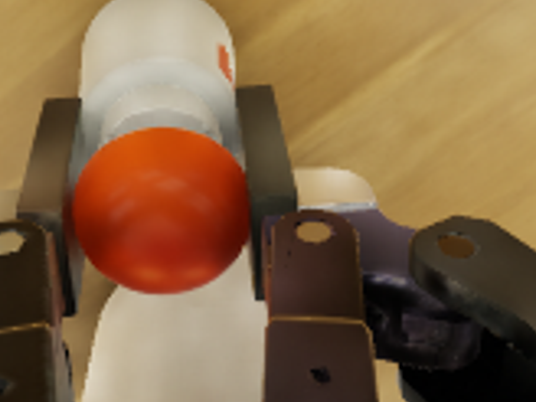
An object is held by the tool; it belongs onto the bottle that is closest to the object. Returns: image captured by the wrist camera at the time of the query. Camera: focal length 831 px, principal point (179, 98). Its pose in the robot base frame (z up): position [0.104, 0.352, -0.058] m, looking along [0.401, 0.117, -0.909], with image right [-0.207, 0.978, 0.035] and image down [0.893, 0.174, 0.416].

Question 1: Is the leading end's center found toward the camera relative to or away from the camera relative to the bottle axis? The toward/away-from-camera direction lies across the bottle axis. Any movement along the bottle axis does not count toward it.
Away

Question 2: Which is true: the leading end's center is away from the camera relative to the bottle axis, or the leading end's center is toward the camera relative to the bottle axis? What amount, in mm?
Away, 3.3 mm

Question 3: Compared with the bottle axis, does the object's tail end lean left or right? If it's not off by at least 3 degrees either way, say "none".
none

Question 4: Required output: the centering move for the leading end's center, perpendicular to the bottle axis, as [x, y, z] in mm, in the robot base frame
[-3.2, -0.8, 0.0]

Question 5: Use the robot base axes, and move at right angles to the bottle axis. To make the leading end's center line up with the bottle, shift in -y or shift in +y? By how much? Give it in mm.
-y, 0.8 mm

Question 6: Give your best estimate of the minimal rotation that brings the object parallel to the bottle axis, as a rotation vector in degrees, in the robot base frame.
[0, -3, 0]

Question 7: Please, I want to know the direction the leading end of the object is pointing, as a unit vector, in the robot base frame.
[-0.05, 0.01, -1.00]

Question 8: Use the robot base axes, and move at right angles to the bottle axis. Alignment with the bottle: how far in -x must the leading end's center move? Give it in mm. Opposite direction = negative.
3.2

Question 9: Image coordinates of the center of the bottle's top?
(161, 165)

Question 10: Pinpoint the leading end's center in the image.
(162, 201)

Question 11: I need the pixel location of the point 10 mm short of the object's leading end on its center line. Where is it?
(162, 237)

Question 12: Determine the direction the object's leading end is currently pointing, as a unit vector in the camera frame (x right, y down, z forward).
[-0.02, -0.46, 0.89]

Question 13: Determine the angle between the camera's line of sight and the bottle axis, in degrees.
29.2 degrees

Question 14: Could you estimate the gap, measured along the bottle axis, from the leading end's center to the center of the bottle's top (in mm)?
6.7 mm

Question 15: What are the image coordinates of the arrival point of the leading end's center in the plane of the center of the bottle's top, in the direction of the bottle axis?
(162, 181)

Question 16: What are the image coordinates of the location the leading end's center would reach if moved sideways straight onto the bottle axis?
(161, 184)

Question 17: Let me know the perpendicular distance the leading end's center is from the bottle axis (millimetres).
3.3 mm
